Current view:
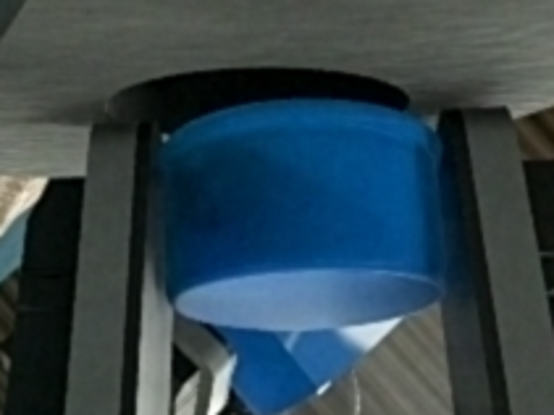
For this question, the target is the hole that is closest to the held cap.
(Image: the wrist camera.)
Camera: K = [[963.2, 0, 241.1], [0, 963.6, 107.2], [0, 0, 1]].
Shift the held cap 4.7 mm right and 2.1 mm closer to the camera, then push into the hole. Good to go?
No. That move goes the wrong way. Tilt the held cap's rear end 11° farther from the camera, pivoting on its leading end. Move the held cap 4.7 mm left and 2.1 mm closer to the camera. Then push it straight in.
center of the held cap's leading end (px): (299, 153)
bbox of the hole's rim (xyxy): [105, 67, 408, 140]
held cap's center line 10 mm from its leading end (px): (302, 236)
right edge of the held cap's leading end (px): (443, 149)
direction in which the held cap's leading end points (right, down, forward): [-0.01, -0.90, 0.43]
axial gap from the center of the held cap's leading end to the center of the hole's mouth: 4.8 mm
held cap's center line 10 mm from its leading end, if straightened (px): (302, 240)
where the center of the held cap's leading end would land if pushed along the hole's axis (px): (298, 112)
